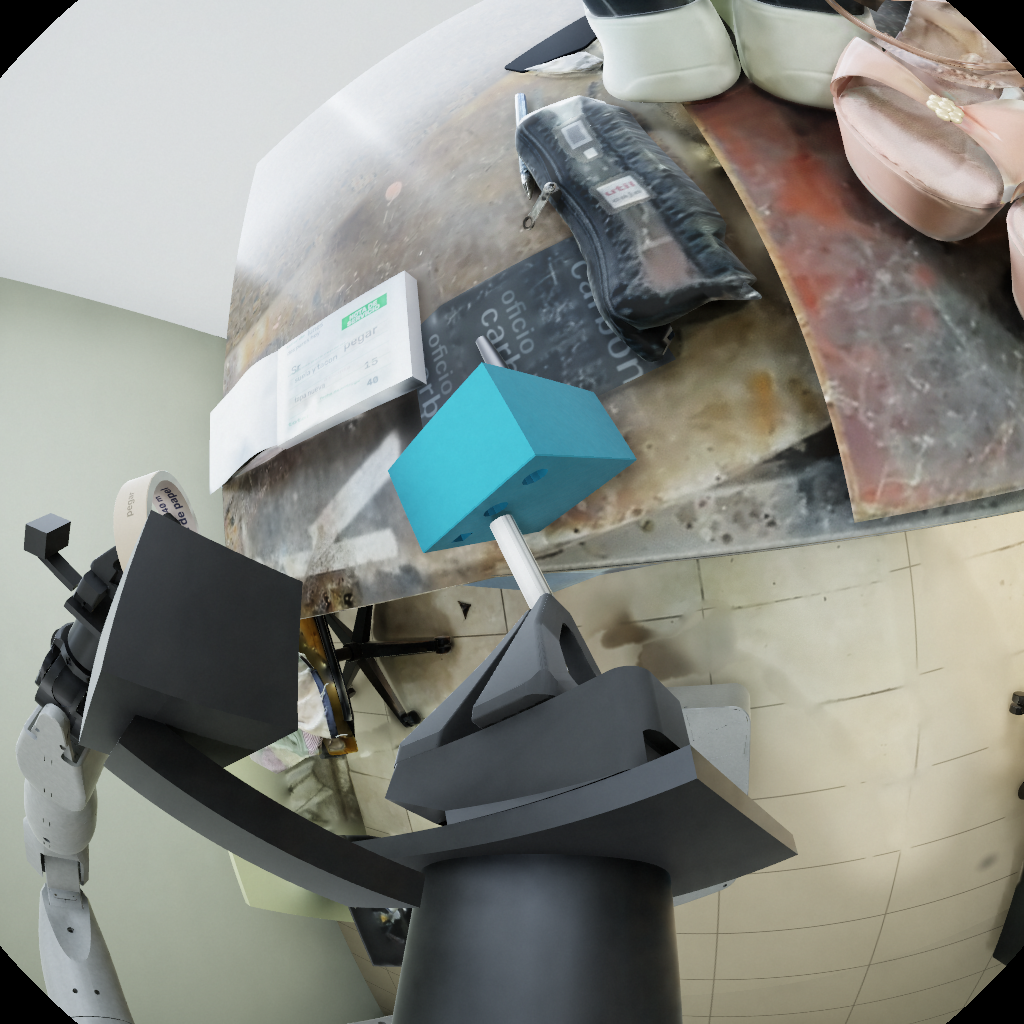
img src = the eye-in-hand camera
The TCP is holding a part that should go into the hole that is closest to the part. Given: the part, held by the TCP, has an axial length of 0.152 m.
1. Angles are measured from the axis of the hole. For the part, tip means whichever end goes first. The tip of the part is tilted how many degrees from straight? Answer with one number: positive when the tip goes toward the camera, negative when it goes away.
-6°
